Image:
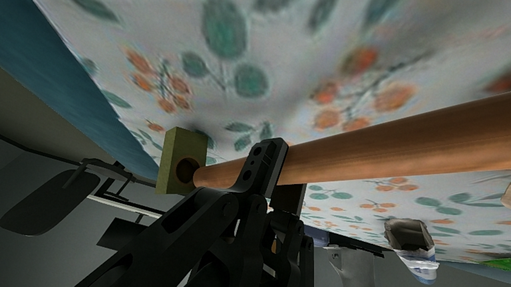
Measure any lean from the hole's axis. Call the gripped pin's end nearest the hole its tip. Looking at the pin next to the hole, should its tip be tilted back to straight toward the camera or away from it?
Its tip should be tilted back toward the camera.

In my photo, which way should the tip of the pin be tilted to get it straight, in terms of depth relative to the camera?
Toward the camera

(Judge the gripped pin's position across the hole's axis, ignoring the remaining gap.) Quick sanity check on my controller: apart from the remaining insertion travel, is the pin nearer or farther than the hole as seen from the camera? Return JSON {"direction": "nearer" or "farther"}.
{"direction": "farther"}

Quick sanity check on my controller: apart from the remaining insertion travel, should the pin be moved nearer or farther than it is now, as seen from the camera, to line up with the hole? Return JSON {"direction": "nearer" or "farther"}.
{"direction": "nearer"}

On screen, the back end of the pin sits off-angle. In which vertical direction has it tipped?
Up

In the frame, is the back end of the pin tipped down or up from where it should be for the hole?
up

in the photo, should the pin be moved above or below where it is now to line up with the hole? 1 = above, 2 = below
1
